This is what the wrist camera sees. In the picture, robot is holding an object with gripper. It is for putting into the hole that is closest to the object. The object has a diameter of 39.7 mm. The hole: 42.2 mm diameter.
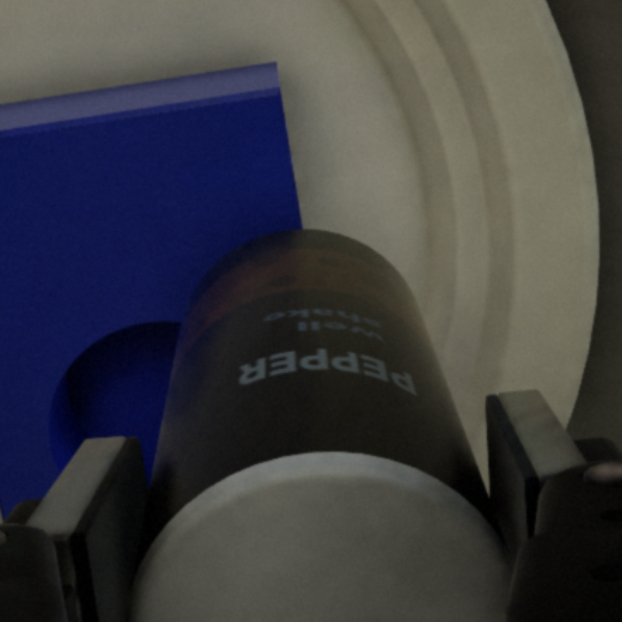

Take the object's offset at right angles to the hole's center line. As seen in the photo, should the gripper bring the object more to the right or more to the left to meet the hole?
It should bring it more to the left.
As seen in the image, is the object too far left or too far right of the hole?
Too far right
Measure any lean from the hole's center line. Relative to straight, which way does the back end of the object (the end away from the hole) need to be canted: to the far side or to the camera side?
Far side
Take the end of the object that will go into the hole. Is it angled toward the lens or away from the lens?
Away from the lens
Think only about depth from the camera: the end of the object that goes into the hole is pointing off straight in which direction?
Away from the camera
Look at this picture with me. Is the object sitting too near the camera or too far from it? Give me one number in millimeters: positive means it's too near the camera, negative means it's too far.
+26 mm
